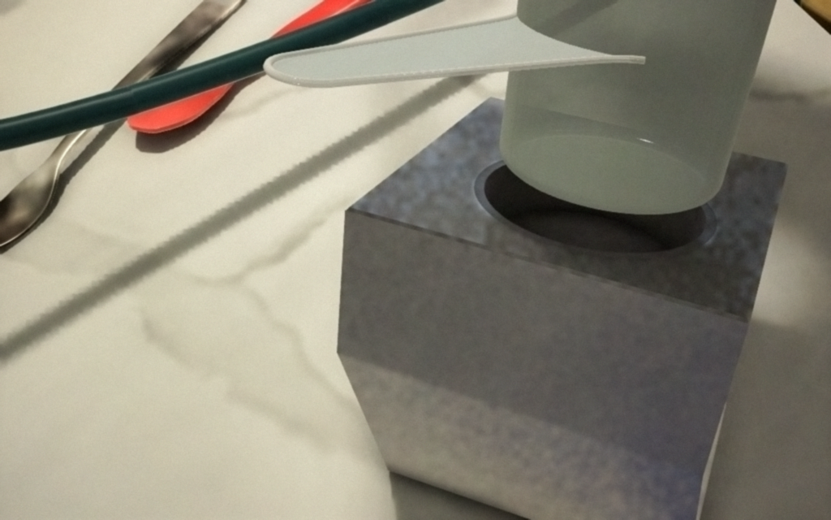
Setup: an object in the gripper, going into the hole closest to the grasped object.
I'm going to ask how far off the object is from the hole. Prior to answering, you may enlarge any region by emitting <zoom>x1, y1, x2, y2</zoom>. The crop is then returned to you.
<zoom>410, 0, 800, 390</zoom>
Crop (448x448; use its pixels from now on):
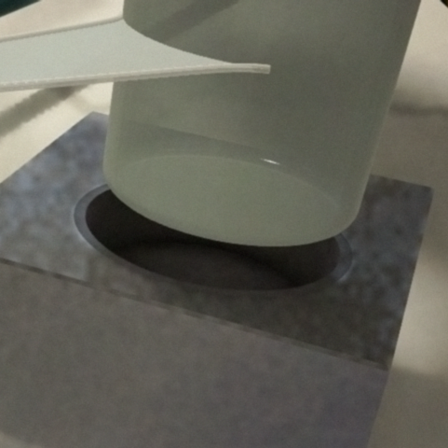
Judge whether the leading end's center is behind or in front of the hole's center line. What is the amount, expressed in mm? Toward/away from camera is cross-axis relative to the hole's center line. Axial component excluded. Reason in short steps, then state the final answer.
Leading end at [226, 196], hole at [211, 229]
Gap along the axis ≈ 7.6 mm
Pushed straight in, it lands at [218, 234]
Its miss has a component of 3.7 px toward the viewer
Scale that way ≈ 2.19 px/mm
Offset = 3.7 / 2.19 = 1.7 mm
So: 1.7 mm in front
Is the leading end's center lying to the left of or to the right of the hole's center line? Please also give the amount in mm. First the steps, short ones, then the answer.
Leading end at [226, 196], hole at [211, 229]
Gap along the axis ≈ 7.6 mm
Pushed straight in, it lands at [218, 234]
Its miss has a component of 8.0 px to the right
Scale that way ≈ 5.54 px/mm
Offset = 8.0 / 5.54 = 1.4 mm
So: 1.4 mm right
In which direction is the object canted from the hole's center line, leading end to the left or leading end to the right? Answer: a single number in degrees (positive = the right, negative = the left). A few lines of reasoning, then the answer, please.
Leading end at [226, 196]
30 mm back along its center line: [261, 29]
If it were straight, that would be at [259, 29]
The difference has a component of 1.5 px to the right
At about 6.13 px/mm, that's 1.5 / 6.13 = 0.2 mm
Its back end leans asin(0.2 / 30) = 0° that way
So: 0
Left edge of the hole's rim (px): [87, 207]
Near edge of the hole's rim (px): [199, 285]
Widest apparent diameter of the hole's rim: 258 px
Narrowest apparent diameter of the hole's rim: 102 px
